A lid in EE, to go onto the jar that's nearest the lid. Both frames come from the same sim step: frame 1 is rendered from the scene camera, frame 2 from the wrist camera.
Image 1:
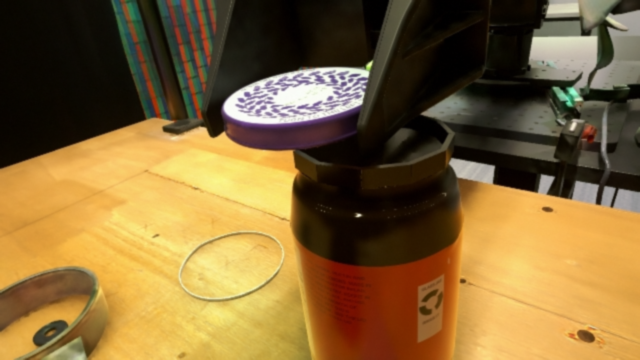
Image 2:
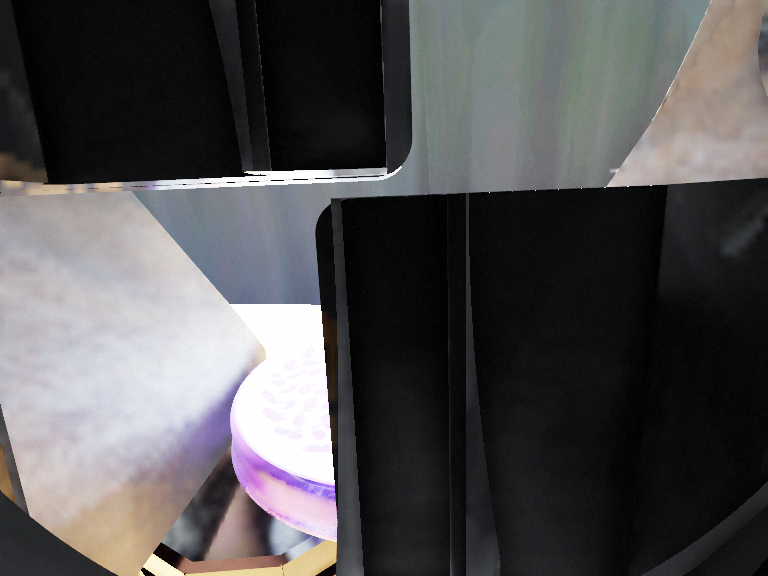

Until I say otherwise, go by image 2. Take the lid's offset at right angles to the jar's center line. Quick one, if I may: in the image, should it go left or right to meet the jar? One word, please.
left

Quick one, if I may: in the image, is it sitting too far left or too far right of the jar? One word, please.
right

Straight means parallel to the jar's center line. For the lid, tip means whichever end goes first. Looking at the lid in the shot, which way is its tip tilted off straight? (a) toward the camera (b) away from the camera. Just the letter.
a

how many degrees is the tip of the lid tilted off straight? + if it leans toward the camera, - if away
+5°
